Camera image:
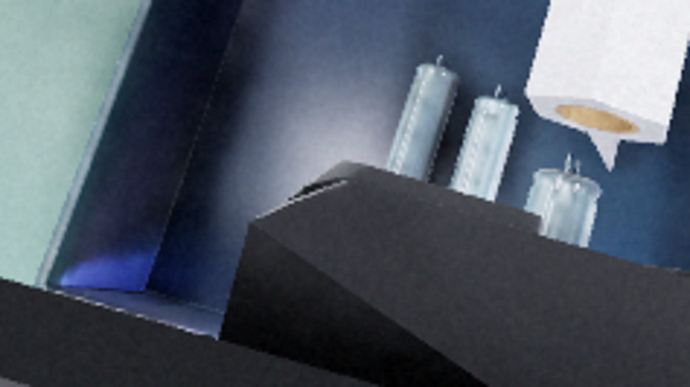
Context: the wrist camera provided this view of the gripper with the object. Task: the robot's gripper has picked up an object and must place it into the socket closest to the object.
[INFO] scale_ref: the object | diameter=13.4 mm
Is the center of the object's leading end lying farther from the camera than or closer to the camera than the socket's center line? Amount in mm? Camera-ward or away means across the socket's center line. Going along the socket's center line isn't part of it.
Unclear from this view: somewhere between 9.0 mm closer and 3.0 mm farther. I'd look again from closer, or from another side.

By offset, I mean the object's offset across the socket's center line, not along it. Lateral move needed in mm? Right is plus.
2.4 mm

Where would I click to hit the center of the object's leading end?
(574, 157)

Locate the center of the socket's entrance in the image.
(596, 119)

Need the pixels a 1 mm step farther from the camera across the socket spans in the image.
1.1

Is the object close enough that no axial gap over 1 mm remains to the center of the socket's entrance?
No

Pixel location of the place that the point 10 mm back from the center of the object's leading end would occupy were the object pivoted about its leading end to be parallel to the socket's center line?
(561, 205)

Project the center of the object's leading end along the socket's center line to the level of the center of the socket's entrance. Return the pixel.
(586, 113)

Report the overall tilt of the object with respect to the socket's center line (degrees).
1
